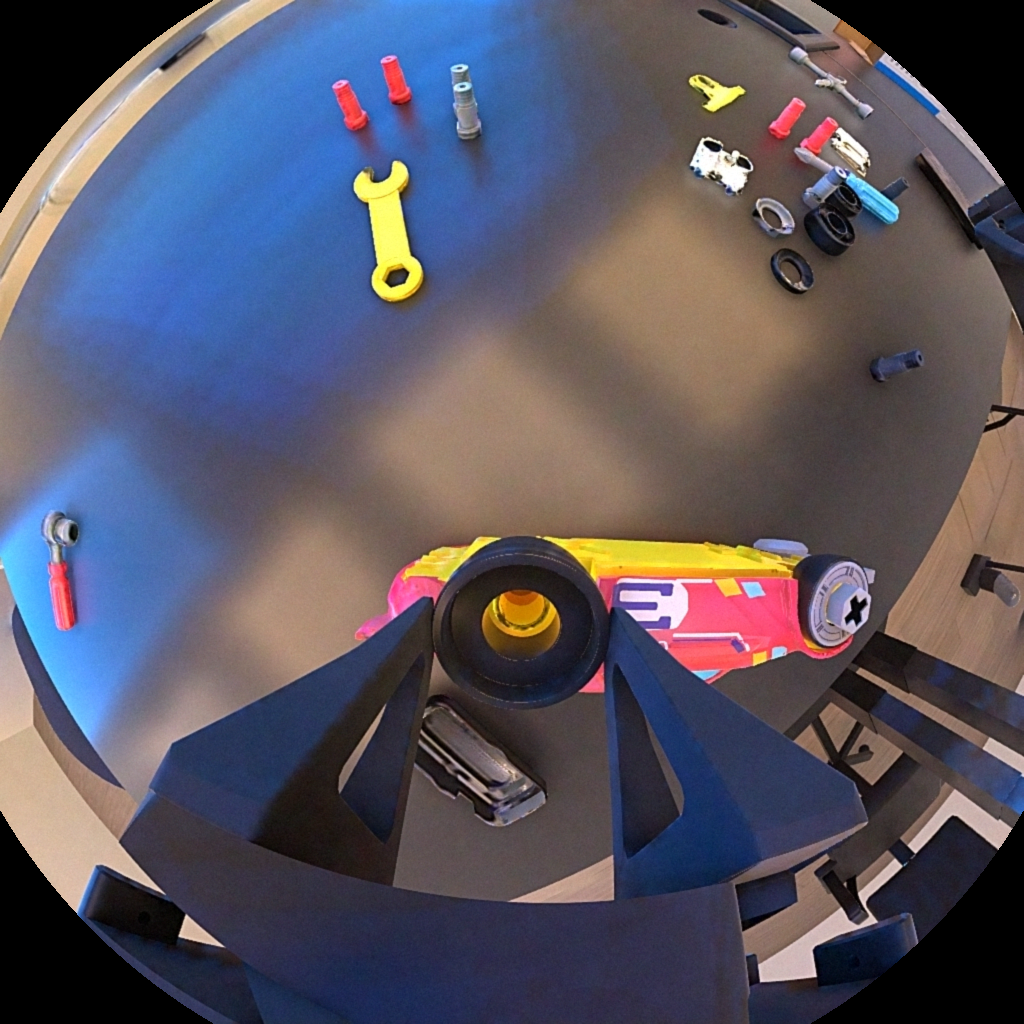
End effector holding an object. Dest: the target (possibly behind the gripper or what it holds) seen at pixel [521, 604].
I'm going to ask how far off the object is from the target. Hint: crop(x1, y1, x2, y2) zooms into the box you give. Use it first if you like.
crop(410, 490, 640, 720)
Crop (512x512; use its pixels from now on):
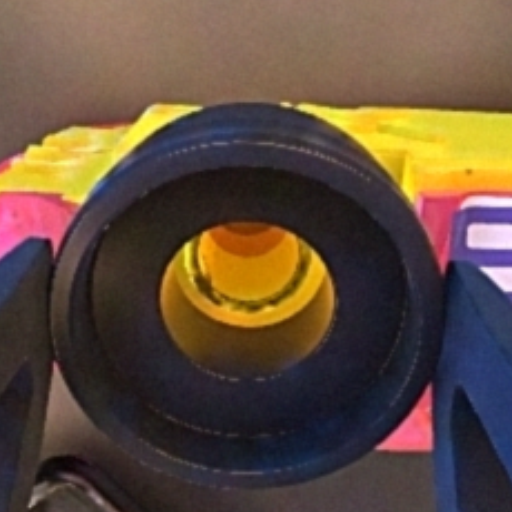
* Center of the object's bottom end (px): [249, 256]
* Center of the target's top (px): [248, 255]
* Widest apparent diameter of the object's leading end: 318 px
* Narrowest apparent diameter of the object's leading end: 292 px
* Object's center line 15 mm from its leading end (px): [247, 302]
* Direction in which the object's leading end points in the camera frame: [0.05, -0.16, 0.99]
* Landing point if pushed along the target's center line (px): [249, 227]

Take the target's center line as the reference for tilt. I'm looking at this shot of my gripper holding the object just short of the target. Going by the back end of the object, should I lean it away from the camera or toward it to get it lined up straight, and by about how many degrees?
Toward the camera, 6°

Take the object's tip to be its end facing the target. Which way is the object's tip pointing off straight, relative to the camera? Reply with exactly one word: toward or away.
toward

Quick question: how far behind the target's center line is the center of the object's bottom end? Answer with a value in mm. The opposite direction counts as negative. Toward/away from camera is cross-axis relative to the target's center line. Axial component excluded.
-4.7

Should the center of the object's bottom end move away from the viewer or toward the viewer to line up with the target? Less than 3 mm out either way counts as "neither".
Away
